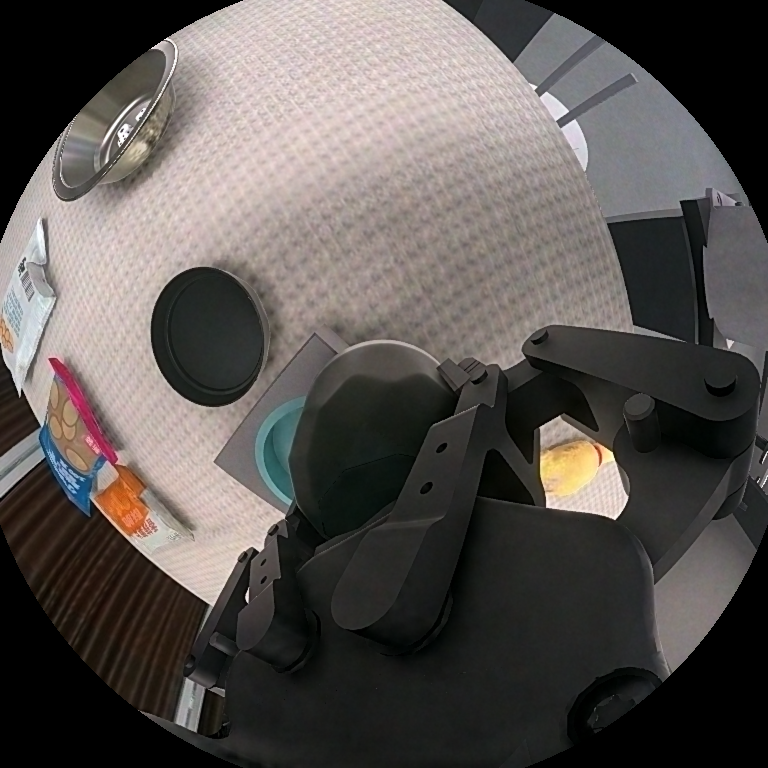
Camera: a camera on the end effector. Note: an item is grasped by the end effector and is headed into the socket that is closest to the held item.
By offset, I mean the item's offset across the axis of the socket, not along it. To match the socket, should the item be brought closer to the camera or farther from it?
Farther

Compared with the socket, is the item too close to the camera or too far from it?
Too close

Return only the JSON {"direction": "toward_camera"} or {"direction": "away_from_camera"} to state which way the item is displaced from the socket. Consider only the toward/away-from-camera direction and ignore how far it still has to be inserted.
{"direction": "toward_camera"}

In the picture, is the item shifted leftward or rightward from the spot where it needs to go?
It's shifted rightward.

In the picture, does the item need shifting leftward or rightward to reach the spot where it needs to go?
It needs shifting leftward.
